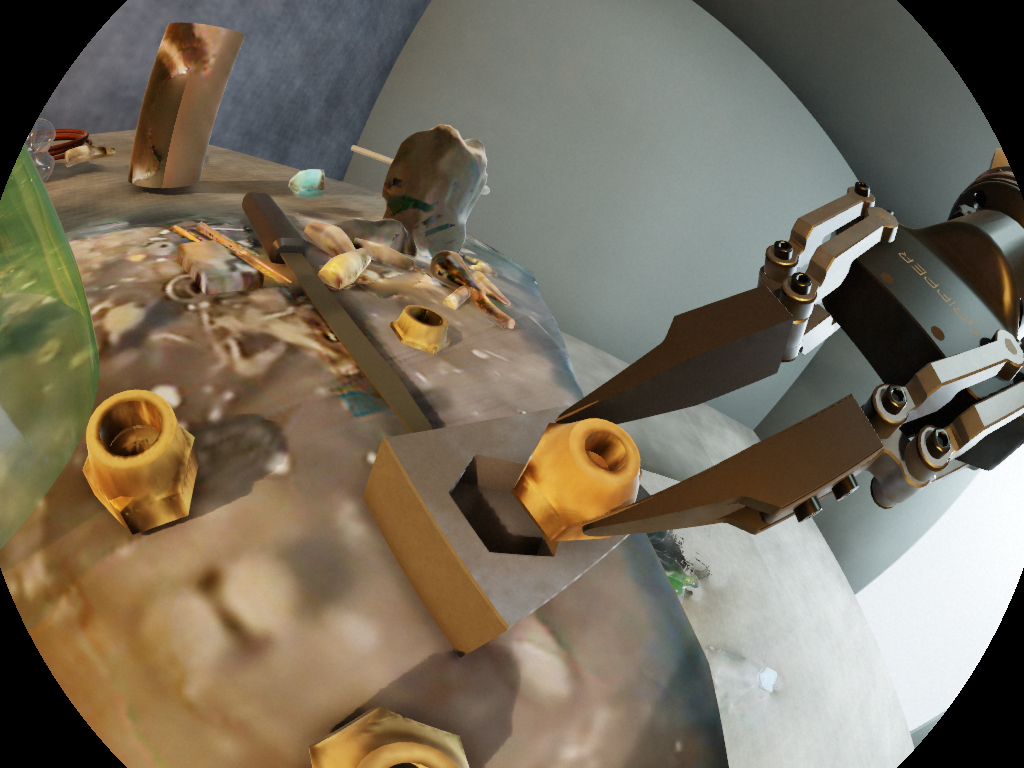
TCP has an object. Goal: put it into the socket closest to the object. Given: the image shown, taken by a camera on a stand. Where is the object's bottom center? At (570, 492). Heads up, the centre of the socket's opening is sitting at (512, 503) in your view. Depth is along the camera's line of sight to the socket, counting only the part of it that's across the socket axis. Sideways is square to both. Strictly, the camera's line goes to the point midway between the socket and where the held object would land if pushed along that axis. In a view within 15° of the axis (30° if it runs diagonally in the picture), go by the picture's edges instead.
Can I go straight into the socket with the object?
No. Swing the object's back end 18° further from the camera, pivoting on its bottom. Shift the object 8 mm to the left and 11 mm nearer to the camera. Then guide it straight in.
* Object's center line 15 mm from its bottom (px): (598, 459)
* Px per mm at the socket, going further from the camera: 3.2
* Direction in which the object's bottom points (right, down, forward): [-0.26, 0.66, 0.71]
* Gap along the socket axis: 4 mm
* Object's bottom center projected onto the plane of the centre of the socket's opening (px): (560, 502)
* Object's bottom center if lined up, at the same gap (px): (522, 492)
